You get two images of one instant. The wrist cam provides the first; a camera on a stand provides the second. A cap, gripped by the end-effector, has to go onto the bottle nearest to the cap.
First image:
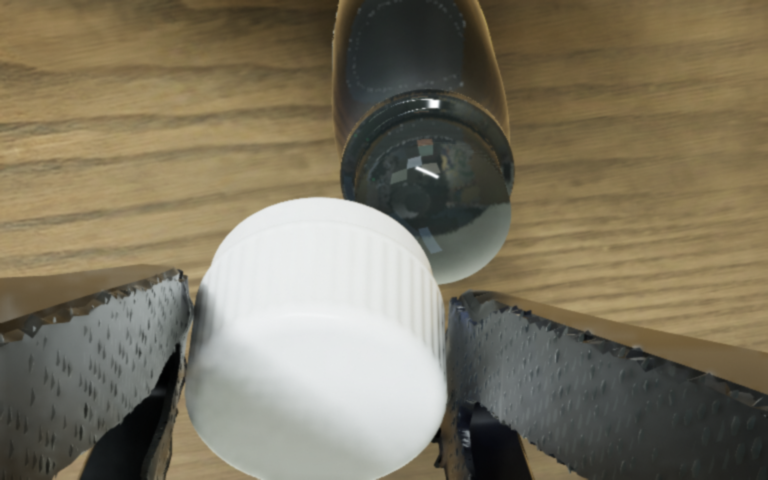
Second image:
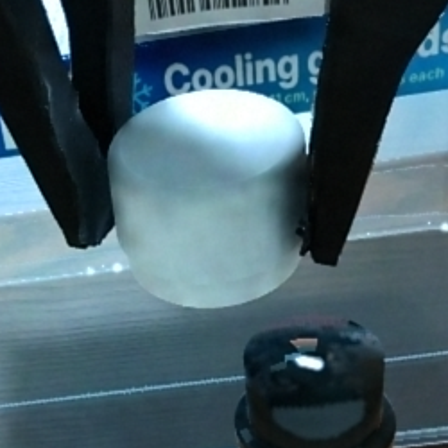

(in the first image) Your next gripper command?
Swing the cap's rear end 8.4° towards the camera, pivoting on its leading end. Move the cap 15.6 mm right and 1.3 mm away from the camera. Then push it straight on.
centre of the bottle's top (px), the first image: (432, 218)
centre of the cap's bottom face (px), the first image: (322, 288)
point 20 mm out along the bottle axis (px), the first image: (441, 287)
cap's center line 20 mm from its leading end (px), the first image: (316, 403)
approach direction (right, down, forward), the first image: [-0.01, -0.48, 0.88]
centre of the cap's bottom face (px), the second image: (214, 247)
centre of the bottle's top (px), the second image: (312, 355)
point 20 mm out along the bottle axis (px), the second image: (311, 259)
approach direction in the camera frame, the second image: [0.16, 0.79, 0.59]
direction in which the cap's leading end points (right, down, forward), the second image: [0.17, 0.69, 0.70]
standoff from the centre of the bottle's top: 22.0 mm
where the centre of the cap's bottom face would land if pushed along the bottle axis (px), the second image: (224, 350)
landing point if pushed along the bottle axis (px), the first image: (329, 211)

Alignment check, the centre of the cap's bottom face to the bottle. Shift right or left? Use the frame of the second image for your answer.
right

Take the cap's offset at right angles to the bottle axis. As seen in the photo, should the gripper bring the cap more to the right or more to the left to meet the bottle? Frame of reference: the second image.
It should bring it more to the right.
